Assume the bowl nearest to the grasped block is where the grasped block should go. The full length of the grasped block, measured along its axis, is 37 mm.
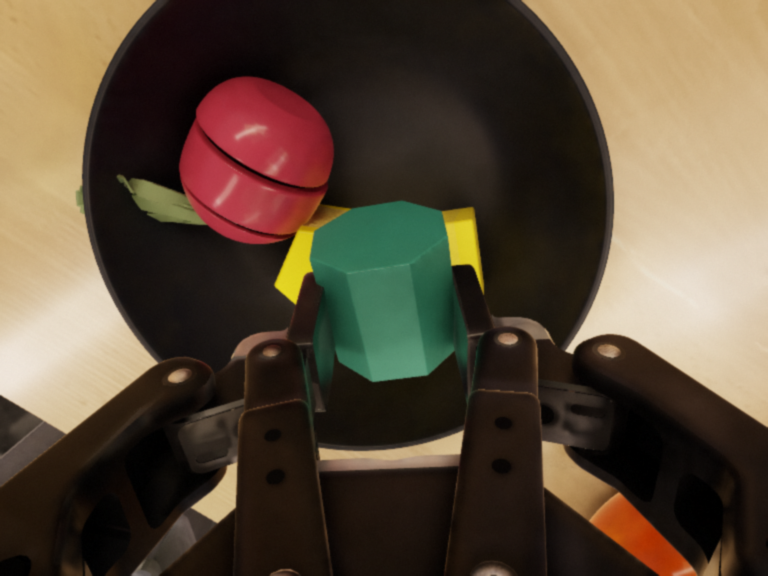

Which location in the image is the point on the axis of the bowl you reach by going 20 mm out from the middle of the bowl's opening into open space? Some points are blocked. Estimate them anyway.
(331, 258)

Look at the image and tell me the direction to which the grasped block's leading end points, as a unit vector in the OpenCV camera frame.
[-0.01, -0.56, 0.83]

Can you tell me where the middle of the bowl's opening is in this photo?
(341, 237)

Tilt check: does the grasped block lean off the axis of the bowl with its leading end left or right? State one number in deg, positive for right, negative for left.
-8

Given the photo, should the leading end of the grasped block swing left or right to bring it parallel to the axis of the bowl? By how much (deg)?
right, 8 degrees

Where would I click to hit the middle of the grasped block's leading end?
(387, 256)

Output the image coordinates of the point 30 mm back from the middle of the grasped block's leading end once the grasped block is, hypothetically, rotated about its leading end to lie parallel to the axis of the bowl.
(379, 293)

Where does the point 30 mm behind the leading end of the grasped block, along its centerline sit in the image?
(388, 312)

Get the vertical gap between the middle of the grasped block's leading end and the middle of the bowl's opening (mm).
5 mm

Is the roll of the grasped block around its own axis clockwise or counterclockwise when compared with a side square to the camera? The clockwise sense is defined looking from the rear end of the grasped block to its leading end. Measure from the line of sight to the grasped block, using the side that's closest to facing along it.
counterclockwise

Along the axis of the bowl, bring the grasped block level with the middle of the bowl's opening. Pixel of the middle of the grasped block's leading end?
(388, 251)

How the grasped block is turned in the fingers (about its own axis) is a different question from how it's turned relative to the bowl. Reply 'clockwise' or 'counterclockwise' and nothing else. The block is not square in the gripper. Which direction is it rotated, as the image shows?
counterclockwise

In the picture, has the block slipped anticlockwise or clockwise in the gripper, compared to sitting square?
anticlockwise

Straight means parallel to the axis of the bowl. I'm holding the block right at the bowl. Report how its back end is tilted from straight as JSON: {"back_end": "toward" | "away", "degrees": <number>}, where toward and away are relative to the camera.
{"back_end": "away", "degrees": 9}

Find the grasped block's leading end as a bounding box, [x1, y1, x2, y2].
[346, 198, 423, 307]
